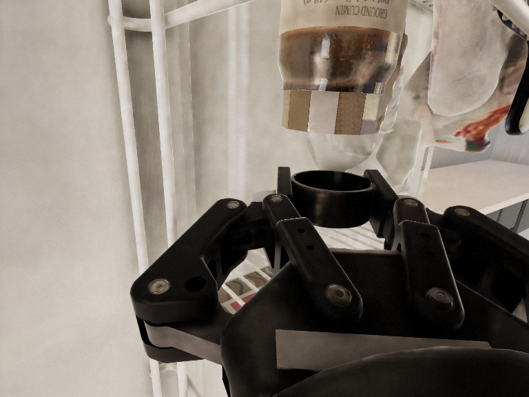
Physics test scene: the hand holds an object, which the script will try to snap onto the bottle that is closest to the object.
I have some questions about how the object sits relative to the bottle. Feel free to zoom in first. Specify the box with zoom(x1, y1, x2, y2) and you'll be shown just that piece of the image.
zoom(230, 70, 420, 260)
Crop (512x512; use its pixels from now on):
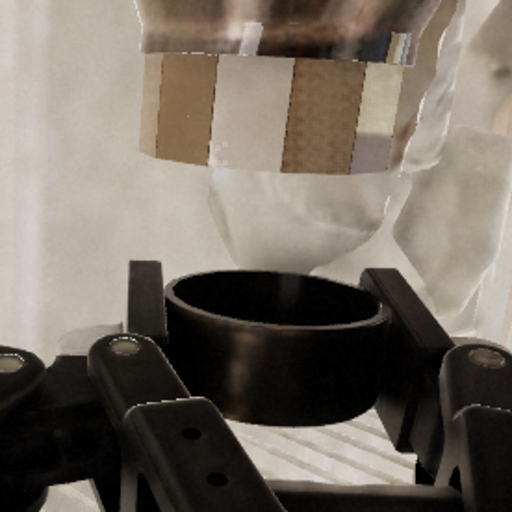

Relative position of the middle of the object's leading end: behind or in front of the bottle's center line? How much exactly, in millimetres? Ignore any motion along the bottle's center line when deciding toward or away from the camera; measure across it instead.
Unclear from this view: probably between 20.0 mm behind and 34.0 mm behind. I'd look again from closer, or from another side.

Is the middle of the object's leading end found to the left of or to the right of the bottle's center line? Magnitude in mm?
right, 5.2 mm

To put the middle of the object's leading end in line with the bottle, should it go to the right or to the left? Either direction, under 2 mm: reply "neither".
left

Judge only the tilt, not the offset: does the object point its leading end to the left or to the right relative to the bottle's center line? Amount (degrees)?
left, 1 degree

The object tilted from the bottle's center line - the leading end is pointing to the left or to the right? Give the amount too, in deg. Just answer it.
left, 1 degree
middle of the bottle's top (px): (261, 159)
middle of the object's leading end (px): (274, 295)
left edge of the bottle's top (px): (141, 150)
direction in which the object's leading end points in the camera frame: [0.03, -0.94, -0.33]
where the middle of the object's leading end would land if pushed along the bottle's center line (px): (293, 150)
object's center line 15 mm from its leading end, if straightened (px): (265, 366)
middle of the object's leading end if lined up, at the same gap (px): (241, 325)
